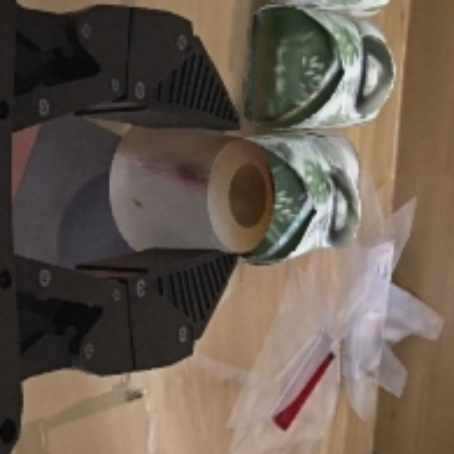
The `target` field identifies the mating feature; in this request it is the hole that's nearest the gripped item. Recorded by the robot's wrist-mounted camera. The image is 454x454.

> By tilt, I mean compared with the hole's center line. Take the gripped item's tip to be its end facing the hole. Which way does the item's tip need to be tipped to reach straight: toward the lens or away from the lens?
Away from the lens, by 4°.
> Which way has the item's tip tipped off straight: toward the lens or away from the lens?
Toward the lens, by 4°.
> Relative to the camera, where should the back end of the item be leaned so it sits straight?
Toward the camera
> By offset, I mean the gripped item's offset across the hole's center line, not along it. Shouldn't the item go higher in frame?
No
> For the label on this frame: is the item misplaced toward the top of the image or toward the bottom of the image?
Top
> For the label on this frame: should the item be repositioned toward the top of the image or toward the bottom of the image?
Bottom
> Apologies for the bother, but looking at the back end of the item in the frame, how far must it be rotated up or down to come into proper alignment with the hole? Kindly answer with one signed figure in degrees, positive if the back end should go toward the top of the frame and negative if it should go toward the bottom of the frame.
-13°
